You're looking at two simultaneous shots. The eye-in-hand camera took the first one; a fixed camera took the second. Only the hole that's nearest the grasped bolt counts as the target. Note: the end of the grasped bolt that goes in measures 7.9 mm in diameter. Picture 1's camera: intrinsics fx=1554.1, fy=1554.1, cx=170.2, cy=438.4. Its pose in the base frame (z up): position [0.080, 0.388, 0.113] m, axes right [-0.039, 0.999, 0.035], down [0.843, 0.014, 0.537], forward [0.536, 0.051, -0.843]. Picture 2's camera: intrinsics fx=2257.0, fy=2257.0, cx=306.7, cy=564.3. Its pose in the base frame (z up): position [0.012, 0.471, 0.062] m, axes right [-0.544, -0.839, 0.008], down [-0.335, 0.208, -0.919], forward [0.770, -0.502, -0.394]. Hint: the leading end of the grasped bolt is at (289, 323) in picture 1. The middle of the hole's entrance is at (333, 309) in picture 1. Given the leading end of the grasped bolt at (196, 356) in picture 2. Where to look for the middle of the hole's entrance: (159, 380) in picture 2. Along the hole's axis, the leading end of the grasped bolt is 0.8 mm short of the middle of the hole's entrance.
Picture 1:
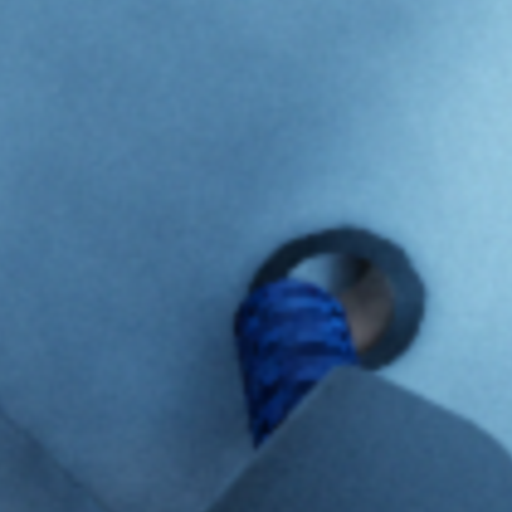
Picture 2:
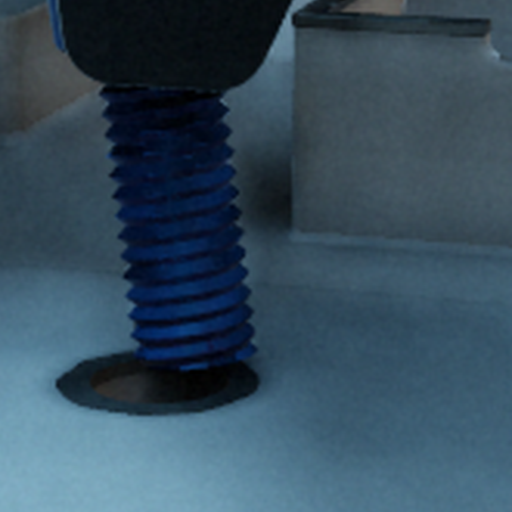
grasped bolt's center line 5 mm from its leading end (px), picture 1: (299, 367)
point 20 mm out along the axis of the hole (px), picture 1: (375, 464)
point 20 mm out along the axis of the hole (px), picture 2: (153, 62)
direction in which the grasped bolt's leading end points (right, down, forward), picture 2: [0.11, 0.95, 0.30]
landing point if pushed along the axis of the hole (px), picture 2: (196, 369)
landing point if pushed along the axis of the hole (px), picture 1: (288, 318)
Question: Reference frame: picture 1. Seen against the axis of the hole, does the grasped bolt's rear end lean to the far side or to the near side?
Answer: far side
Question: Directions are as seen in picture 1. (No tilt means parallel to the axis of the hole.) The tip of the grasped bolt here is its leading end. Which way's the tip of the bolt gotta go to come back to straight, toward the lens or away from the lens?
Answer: Away
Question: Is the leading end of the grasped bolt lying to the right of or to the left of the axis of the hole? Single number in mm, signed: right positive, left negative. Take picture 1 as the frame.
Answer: -3.3
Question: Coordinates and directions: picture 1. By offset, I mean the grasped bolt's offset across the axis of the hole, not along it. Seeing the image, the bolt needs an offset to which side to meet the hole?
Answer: The right
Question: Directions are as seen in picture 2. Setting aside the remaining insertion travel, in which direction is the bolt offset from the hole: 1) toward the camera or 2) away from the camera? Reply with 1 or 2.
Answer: 2
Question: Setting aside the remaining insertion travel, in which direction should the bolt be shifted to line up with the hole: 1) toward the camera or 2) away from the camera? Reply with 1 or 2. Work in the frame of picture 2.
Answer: 1
